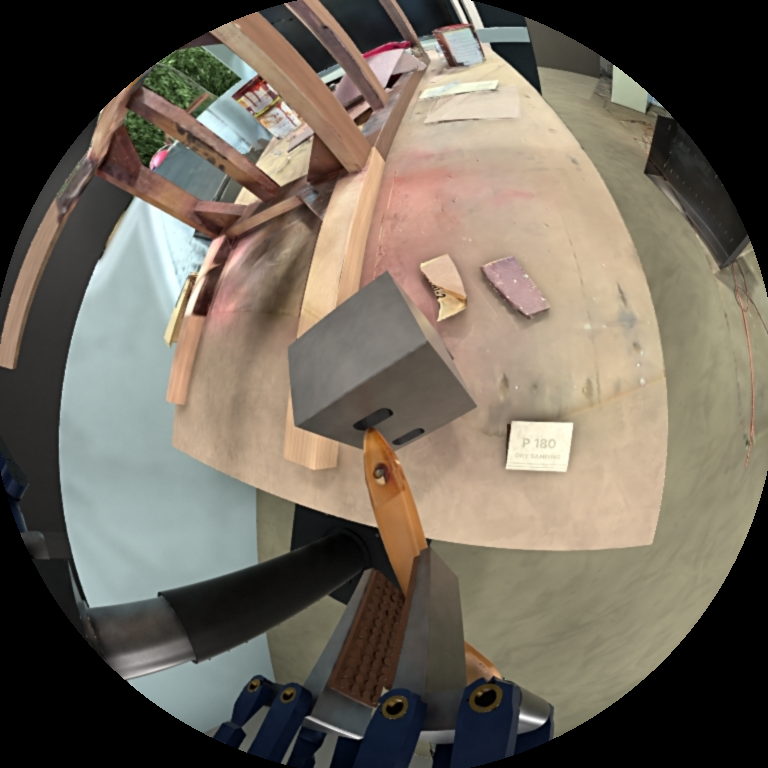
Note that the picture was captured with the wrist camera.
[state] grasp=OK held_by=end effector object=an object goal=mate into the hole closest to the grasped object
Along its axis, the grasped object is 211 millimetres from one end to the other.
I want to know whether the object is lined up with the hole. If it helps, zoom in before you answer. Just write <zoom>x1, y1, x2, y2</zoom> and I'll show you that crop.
<zoom>270, 350, 470, 550</zoom>
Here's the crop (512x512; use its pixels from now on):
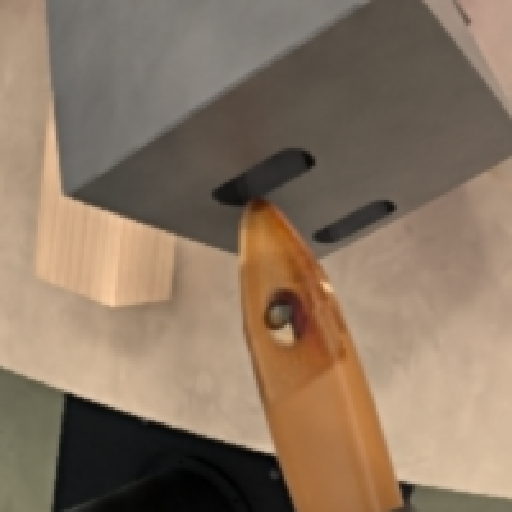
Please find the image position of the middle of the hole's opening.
x=263, y=178
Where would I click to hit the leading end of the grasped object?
x=256, y=199
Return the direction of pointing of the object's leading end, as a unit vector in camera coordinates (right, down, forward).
[-0.25, -0.63, 0.73]
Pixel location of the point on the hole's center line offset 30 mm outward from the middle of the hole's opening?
x=302, y=306
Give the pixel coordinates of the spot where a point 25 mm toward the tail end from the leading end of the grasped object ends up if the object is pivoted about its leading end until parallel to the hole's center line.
x=286, y=302
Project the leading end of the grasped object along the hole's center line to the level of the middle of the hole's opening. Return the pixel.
x=254, y=192
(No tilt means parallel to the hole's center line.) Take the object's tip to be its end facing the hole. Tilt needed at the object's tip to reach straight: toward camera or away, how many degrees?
Toward, 12.9°
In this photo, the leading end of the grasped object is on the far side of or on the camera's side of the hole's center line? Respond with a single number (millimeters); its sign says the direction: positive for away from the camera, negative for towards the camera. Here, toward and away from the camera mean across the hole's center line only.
5.1
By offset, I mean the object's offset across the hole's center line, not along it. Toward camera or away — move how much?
5.1 mm toward the camera.
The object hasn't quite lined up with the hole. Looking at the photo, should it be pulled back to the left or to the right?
It should be pulled back to the right.
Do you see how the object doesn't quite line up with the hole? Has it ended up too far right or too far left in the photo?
It's ended up too far left.
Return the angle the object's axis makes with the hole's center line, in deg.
12.9
